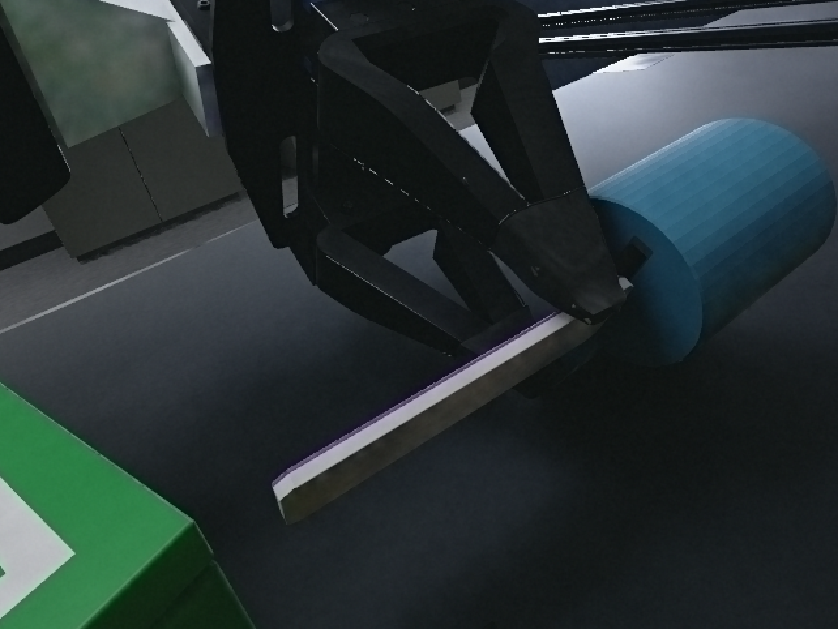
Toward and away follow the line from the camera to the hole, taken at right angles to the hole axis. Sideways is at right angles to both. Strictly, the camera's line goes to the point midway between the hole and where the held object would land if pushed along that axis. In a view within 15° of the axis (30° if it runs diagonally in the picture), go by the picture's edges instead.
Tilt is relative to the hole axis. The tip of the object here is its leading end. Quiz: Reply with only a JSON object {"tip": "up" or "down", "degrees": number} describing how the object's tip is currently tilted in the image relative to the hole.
{"tip": "down", "degrees": 3}
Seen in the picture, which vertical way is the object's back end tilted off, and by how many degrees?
Up, 3°
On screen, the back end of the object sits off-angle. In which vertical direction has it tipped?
Up
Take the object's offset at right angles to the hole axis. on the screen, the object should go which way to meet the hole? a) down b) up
b
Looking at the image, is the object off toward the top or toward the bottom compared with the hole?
It's off toward the bottom of the image.
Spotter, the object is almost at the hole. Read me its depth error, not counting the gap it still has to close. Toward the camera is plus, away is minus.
-4 mm
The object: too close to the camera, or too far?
Too far
